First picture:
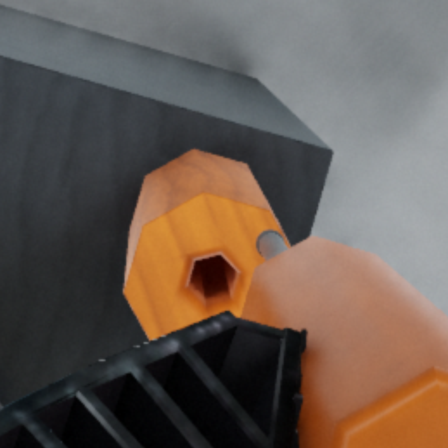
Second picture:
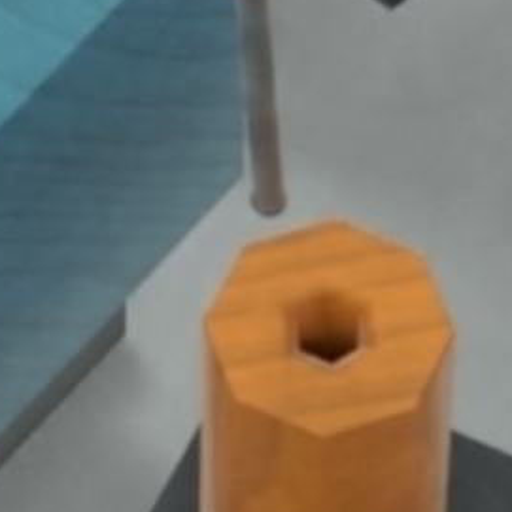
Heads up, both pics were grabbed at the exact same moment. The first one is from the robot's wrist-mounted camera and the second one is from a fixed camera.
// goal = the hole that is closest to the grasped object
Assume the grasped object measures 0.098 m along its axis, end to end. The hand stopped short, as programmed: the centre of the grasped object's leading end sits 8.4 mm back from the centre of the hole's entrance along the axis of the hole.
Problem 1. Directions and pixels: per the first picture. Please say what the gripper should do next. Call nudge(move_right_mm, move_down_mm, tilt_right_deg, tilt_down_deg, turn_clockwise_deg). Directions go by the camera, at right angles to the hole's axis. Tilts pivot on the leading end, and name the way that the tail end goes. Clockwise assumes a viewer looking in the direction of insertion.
nudge(-6.5, 6.8, 0, 3, 0)
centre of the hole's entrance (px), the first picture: (213, 282)
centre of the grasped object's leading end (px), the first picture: (268, 242)
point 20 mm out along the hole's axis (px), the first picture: (221, 321)
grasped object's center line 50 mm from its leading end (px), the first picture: (323, 325)
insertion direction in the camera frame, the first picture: [-0.04, 0.00, 1.00]
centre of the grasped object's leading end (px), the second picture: (269, 209)
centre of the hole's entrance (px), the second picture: (328, 325)
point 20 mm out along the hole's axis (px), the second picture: (332, 215)
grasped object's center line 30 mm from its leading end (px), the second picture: (255, 33)
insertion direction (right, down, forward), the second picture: [-0.03, 0.48, 0.88]
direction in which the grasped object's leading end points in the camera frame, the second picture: [0.02, 0.49, 0.87]
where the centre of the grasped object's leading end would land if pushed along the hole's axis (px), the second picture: (268, 254)
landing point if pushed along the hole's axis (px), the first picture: (263, 229)

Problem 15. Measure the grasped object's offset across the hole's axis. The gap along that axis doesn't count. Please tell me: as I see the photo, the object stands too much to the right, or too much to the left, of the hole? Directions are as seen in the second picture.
Too much to the left

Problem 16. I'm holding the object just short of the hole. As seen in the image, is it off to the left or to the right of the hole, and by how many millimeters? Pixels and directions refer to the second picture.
To the left, 6 mm
